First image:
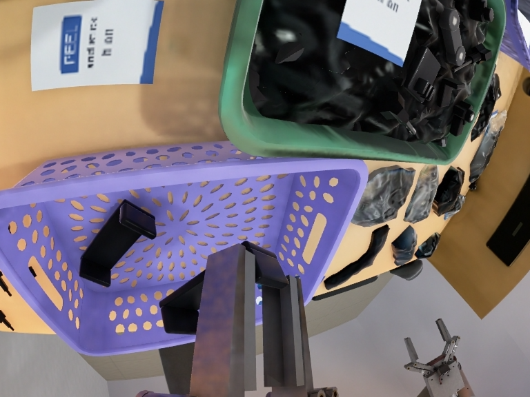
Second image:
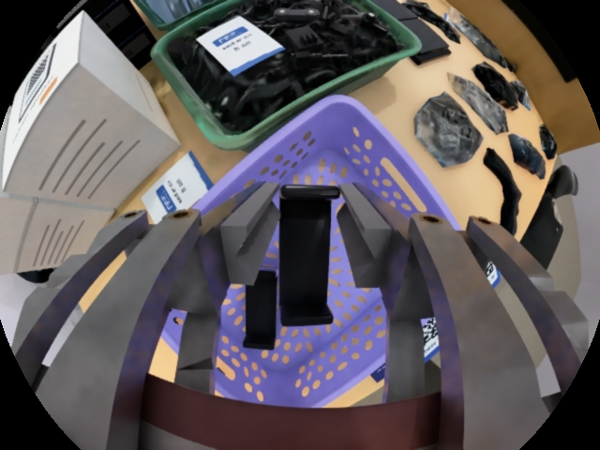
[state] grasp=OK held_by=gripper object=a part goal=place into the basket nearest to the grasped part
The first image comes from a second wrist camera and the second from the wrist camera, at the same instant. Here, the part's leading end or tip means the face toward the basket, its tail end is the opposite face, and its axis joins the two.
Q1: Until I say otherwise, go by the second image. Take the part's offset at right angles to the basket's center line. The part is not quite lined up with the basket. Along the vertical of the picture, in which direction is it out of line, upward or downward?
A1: Upward
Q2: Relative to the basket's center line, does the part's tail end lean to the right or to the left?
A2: Right
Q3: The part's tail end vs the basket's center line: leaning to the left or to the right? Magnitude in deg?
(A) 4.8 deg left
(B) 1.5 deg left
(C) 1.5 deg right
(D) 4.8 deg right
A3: D
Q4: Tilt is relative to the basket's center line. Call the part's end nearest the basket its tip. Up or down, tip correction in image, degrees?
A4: Down 6.5°
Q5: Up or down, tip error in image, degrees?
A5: Up 6.5°
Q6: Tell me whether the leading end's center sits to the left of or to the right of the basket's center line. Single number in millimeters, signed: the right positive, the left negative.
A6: -3.5
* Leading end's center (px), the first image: (213, 279)
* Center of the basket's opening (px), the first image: (191, 291)
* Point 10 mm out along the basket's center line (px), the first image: (195, 303)
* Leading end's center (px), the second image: (303, 252)
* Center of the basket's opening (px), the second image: (308, 286)
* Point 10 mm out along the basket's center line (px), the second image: (309, 291)
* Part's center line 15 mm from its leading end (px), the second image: (307, 258)
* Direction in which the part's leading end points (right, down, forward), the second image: [-0.12, -0.09, 0.99]
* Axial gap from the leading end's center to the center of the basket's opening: 7.7 mm
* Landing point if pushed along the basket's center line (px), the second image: (303, 251)
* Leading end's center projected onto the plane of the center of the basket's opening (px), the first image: (210, 270)
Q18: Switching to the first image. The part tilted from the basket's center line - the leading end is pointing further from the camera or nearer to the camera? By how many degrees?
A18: Nearer, 7.9 deg
